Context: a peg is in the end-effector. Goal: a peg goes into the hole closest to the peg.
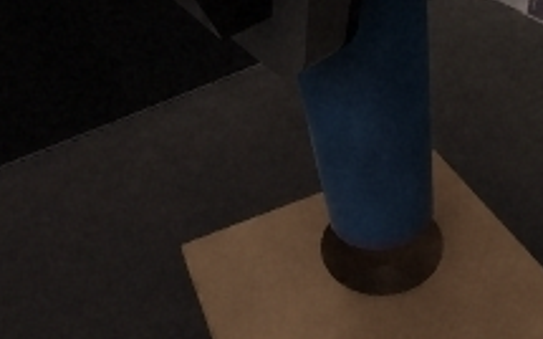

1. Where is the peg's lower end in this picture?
[381, 212]
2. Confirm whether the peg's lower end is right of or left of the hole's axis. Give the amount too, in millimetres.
0.0 mm
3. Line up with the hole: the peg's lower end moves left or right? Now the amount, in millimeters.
0.0 mm
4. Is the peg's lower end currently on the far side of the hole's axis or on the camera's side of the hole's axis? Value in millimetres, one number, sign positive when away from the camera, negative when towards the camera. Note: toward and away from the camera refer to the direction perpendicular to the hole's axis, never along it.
-0.2
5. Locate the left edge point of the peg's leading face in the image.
[329, 217]
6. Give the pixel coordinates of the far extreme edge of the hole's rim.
[381, 197]
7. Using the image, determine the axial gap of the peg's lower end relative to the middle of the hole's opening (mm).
7.6
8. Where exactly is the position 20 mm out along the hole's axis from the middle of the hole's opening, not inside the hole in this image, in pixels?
[380, 151]
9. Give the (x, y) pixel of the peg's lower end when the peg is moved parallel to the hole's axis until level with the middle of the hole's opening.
[382, 243]
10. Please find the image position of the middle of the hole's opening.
[382, 242]
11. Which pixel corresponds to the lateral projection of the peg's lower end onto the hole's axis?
[382, 212]
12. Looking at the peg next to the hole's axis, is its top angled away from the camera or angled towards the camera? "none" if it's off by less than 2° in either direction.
away
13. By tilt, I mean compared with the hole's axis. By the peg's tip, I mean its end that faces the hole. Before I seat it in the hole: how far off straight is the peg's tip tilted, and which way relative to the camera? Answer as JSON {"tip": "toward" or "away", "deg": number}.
{"tip": "toward", "deg": 4}
